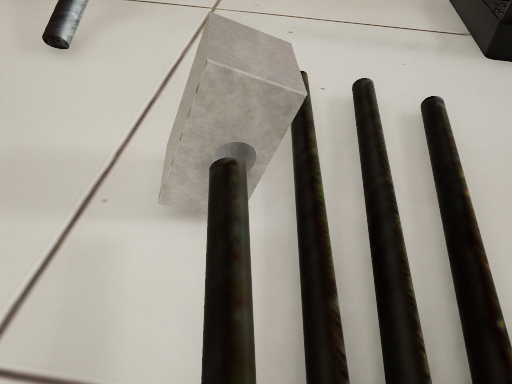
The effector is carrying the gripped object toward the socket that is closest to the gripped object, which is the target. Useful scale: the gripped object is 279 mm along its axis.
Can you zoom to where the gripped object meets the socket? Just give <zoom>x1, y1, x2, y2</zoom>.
<zoom>110, 60, 330, 280</zoom>
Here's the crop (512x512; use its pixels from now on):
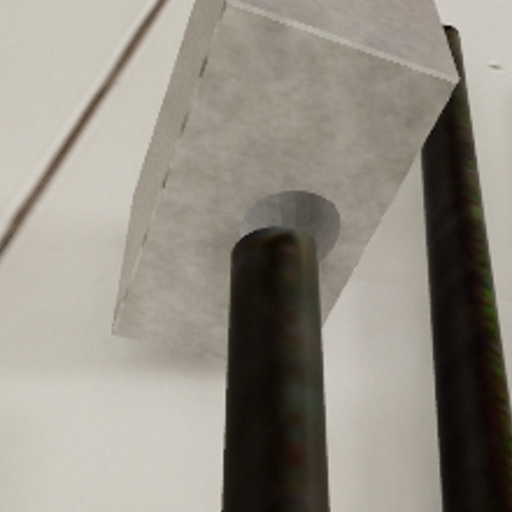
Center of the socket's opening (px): (292, 230)
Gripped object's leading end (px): (276, 257)
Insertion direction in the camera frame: [-0.07, -0.69, 0.72]
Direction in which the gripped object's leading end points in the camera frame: [-0.05, -0.75, 0.66]
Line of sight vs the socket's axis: 39°
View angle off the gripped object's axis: 46°
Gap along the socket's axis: 15.7 mm
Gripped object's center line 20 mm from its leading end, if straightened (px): (278, 326)

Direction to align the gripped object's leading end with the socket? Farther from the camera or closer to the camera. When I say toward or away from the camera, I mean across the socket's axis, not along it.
Farther

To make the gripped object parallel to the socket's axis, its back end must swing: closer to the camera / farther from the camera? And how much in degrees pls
5° closer

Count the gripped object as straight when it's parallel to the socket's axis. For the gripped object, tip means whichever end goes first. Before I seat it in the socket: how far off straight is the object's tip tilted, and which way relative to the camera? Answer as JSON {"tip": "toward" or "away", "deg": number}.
{"tip": "toward", "deg": 5}

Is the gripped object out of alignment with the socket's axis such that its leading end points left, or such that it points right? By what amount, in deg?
1° right

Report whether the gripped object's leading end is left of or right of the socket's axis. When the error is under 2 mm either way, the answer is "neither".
Left

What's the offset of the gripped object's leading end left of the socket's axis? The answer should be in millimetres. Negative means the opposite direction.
+3.6
